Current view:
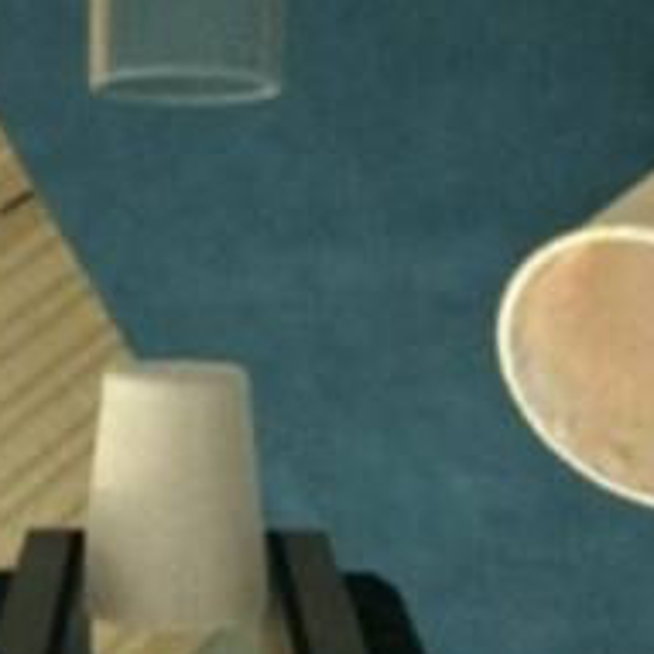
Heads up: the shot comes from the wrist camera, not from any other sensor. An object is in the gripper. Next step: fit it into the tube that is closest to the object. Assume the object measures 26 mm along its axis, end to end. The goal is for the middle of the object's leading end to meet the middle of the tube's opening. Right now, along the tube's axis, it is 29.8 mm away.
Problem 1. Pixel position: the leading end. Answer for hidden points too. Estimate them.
(176, 367)
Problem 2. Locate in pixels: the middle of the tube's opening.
(185, 91)
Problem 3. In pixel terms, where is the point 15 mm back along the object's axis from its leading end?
(174, 506)
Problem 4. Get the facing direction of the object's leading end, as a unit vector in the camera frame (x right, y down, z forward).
[0.01, -0.98, -0.19]
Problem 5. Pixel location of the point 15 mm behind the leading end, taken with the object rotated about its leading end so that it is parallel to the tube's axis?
(174, 508)
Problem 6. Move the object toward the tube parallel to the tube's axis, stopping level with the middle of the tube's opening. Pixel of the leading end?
(180, 79)
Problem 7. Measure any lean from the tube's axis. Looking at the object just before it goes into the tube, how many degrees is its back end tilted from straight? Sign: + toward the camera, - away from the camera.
-4°
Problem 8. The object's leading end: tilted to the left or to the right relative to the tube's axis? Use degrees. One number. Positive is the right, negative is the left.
0
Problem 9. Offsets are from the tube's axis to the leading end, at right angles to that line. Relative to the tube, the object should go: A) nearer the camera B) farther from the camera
B
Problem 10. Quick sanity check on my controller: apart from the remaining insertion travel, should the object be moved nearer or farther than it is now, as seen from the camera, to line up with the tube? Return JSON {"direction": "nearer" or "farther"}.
{"direction": "farther"}
